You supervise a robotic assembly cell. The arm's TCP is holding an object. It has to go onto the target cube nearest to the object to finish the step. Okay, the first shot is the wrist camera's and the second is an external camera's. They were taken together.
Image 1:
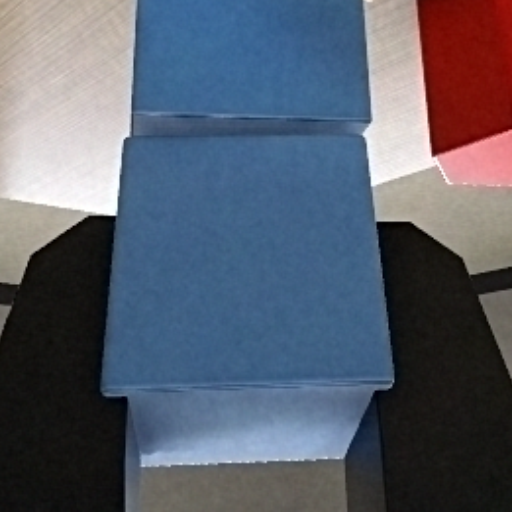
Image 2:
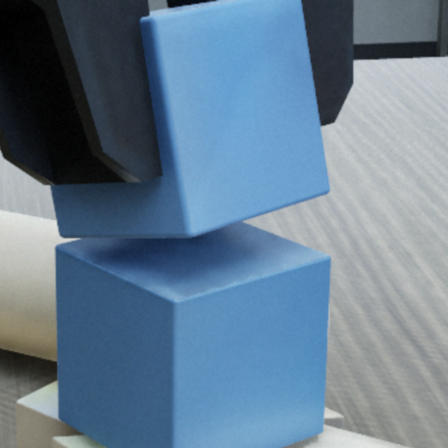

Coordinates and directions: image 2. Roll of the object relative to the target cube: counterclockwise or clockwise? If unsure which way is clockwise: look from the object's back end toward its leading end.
counterclockwise
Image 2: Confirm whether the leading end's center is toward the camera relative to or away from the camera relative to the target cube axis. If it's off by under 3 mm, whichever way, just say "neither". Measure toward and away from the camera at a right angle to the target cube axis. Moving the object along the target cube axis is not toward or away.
neither
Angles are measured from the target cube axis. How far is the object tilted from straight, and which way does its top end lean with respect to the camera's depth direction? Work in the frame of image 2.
10 degrees, top end away from the camera
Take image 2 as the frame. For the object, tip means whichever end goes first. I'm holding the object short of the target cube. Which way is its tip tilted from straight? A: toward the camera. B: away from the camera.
A
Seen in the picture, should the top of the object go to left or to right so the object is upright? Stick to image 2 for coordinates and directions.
right
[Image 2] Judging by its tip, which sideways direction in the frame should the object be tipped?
Left
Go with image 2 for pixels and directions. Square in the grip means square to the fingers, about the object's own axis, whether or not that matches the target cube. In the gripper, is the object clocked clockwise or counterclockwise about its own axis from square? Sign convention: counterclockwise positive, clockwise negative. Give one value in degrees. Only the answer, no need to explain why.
1
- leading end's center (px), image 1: [244, 192]
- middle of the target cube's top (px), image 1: [240, 156]
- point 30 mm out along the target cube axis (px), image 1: [240, 386]
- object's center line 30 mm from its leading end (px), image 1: [247, 421]
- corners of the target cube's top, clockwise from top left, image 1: [129, 112], [375, 122], [326, 189], [127, 184]
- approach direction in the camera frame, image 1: [-0.03, -0.90, 0.44]
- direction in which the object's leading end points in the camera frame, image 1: [-0.05, -0.77, 0.64]
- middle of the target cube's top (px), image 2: [191, 248]
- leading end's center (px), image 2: [194, 216]
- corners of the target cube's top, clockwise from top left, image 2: [51, 244], [206, 205], [334, 252], [174, 299]
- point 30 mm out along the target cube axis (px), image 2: [191, 54]
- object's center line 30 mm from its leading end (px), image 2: [161, 17]
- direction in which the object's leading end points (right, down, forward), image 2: [0.17, 0.97, 0.17]
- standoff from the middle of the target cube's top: 5.1 mm
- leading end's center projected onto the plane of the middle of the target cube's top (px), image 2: [194, 248]
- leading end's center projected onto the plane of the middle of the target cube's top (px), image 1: [244, 156]
